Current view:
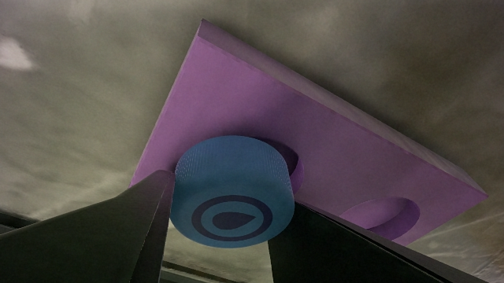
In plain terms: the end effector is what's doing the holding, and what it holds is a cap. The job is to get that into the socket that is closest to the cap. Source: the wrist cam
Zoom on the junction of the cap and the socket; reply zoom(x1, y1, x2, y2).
zoom(120, 20, 380, 280)
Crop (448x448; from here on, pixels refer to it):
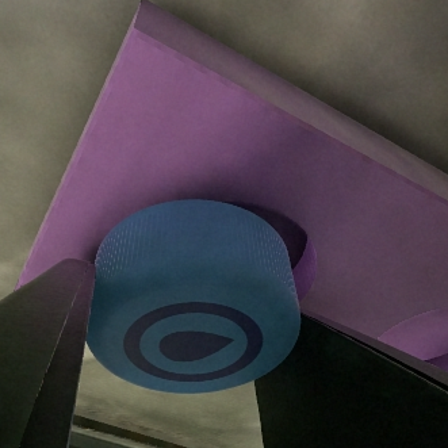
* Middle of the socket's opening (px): [222, 276]
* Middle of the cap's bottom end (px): [193, 274]
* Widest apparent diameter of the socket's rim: 192 px
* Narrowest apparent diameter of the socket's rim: 131 px
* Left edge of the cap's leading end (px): [96, 278]
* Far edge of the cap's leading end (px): [198, 330]
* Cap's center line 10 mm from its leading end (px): [194, 322]
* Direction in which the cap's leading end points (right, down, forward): [-0.06, -0.64, 0.76]
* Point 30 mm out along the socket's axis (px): [235, 445]
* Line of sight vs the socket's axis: 47.5 degrees
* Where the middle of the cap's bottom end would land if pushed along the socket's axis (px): [193, 261]
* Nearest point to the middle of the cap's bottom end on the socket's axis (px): [223, 289]
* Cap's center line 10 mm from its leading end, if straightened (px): [194, 321]

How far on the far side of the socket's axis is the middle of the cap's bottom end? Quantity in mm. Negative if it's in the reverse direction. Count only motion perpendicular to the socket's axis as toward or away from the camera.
-4.3

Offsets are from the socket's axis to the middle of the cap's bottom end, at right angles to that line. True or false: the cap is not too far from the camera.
True

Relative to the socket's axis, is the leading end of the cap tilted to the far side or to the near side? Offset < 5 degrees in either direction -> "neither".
neither
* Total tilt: 1.3 degrees
